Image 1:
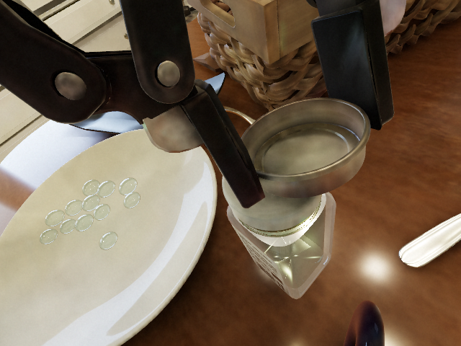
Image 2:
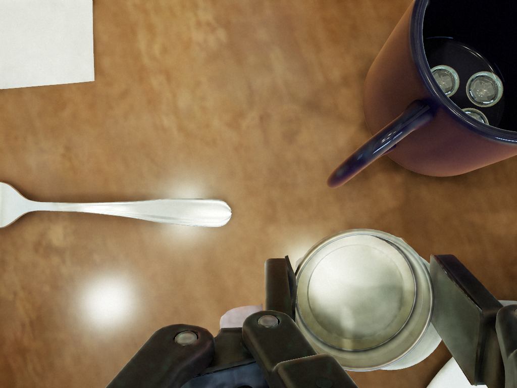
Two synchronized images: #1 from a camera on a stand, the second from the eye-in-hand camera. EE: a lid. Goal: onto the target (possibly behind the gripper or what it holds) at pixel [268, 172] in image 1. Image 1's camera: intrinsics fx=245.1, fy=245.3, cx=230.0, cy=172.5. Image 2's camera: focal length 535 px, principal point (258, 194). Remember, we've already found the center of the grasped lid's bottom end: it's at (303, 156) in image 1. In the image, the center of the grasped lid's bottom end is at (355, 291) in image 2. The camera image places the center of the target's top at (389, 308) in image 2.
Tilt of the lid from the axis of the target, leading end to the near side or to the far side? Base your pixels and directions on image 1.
Near side
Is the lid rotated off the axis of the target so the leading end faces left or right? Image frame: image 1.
Right
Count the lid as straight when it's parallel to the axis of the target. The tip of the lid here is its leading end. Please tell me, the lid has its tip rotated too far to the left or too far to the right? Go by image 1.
Too far to the right.
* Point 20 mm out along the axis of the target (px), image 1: (259, 137)
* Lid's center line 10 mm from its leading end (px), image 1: (297, 135)
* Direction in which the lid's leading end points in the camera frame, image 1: [0.36, 0.71, 0.61]
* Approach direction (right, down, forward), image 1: [0.28, 0.60, 0.75]
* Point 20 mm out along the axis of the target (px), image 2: (406, 315)
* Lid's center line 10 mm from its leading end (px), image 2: (361, 300)
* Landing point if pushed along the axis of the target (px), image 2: (351, 289)
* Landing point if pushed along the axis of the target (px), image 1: (304, 166)
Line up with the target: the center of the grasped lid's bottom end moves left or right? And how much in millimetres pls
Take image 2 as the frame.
12.3 mm right
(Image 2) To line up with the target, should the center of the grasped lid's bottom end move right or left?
Right
